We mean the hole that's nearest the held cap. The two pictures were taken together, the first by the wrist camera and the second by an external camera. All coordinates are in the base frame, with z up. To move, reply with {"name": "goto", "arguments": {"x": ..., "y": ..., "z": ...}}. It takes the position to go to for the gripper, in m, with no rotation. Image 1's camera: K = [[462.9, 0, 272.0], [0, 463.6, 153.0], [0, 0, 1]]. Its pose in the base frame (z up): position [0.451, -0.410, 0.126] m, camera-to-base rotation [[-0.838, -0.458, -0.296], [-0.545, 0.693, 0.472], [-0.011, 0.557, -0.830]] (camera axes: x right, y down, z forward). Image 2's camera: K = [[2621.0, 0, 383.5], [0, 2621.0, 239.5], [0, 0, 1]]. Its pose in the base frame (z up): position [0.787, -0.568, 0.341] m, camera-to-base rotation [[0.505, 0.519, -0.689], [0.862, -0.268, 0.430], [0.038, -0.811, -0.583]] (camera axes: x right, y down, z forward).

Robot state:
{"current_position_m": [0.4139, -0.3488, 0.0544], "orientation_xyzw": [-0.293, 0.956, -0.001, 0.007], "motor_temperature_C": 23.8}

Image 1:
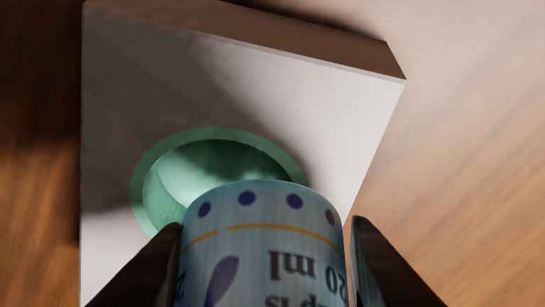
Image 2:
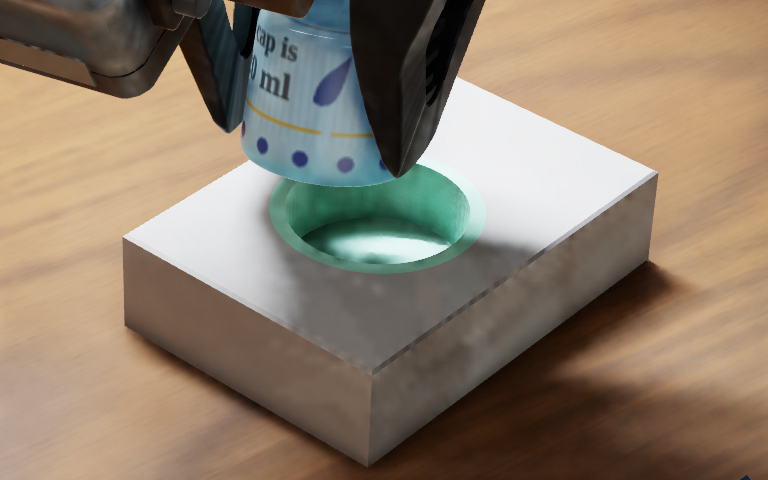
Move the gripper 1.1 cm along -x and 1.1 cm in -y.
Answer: {"name": "goto", "arguments": {"x": 0.4029, "y": -0.3598, "z": 0.0544}}
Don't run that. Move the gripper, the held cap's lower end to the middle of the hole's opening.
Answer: {"name": "goto", "arguments": {"x": 0.4206, "y": -0.3402, "z": 0.0432}}
